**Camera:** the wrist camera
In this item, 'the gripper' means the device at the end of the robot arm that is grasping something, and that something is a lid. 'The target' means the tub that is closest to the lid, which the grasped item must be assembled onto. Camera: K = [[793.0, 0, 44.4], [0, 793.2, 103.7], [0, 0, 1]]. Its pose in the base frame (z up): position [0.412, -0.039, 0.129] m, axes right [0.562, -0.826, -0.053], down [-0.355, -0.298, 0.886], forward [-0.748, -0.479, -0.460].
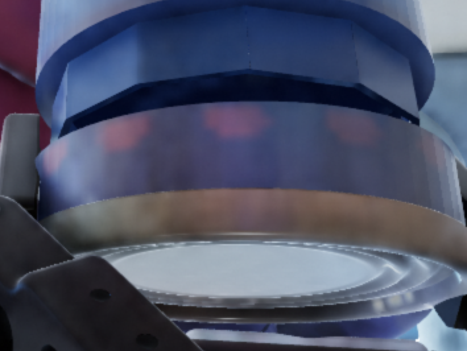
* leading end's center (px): (231, 181)
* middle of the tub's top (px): (227, 160)
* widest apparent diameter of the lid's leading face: 422 px
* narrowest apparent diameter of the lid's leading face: 131 px
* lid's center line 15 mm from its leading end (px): (235, 263)
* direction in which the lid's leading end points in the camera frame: [0.05, -0.92, 0.40]
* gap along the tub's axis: 4.1 mm
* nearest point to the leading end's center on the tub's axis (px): (228, 181)
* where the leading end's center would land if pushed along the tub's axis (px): (230, 161)

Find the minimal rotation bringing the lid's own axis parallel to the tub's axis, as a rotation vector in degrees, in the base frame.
[-2, 3, 0]

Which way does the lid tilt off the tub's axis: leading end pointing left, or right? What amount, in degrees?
right, 1°

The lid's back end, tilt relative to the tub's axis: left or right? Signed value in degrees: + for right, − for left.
-1

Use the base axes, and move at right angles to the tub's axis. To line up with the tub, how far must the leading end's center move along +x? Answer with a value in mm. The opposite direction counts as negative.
-0.2

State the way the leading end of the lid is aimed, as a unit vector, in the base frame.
[0.06, 0.04, -1.00]

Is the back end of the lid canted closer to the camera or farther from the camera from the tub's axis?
farther

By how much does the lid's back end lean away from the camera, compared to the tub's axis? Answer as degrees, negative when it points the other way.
4
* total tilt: 4°
